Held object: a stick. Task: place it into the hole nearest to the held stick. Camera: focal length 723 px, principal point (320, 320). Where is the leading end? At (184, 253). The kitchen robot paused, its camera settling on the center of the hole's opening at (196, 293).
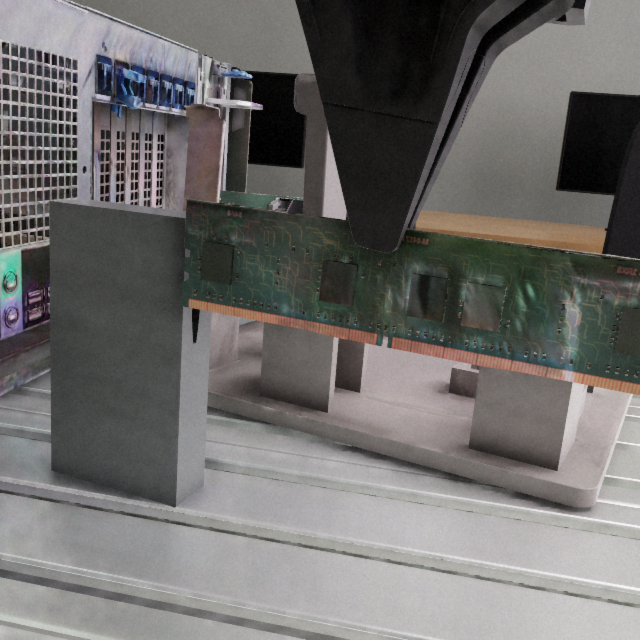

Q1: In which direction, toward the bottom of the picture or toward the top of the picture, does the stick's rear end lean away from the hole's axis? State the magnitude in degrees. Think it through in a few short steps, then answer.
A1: Leading end at (184, 253)
50 mm back along its center line: (351, 280)
If it were straight, that would be at (349, 277)
The difference has a component of 2.5 px toward the bottom of the picture
At about 3.84 px/mm, that's 2.5 / 3.84 = 0.7 mm
Its rear end leans asin(0.7 / 50) = 1° that way, so its leading end points toward the top of the picture
Final answer: 1 degree down
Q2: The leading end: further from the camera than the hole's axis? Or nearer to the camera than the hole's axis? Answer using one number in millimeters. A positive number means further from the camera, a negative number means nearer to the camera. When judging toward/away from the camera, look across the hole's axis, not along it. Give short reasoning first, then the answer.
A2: Leading end at (184, 253), hole at (196, 293)
Gap along the axis ≈ 3.5 mm
Pushed straight in, it lands at (174, 251)
Its miss has a component of 28.5 px nearer to the camera
Scale that way ≈ 1.81 px/mm
Offset = 28.5 / 1.81 = 15.7 mm
Final answer: -15.7
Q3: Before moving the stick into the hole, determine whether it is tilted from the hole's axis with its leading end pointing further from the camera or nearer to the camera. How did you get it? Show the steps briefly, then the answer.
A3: If it were straight, the stick would be seen about 58° from end-on
It's seen about 60° from end-on
Its rear end leans 60 - 58 = 2° further from the camera, so its leading end points nearer to the camera
Final answer: Nearer
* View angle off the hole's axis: 59 degrees
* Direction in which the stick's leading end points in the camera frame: [-0.93, -0.17, 0.32]
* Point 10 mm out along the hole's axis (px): (225, 297)
